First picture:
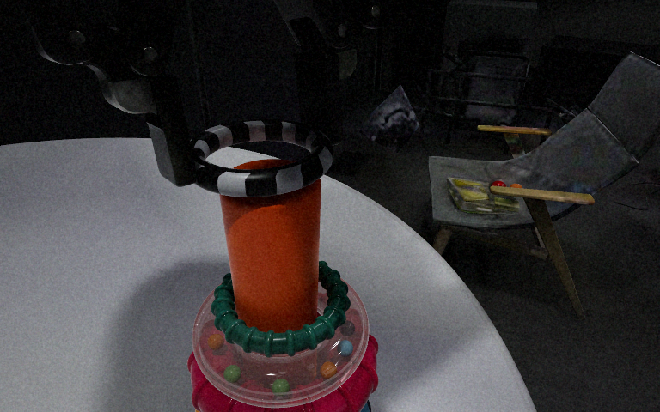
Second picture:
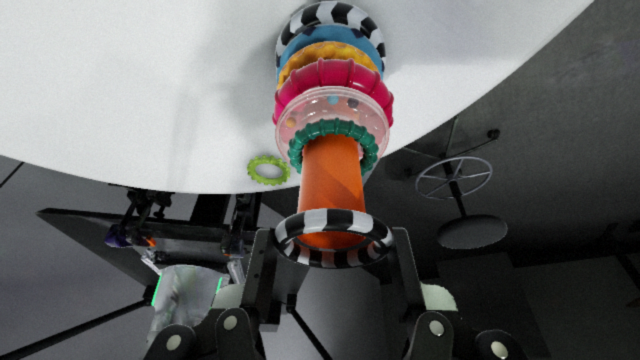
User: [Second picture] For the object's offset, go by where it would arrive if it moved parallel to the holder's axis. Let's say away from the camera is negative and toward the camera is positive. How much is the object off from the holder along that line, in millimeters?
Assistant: +9.2 mm

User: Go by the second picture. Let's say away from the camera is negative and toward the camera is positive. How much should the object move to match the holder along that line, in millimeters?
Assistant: -9.2 mm

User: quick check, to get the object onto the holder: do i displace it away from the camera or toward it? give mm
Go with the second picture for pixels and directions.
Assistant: away from the camera, 9.2 mm
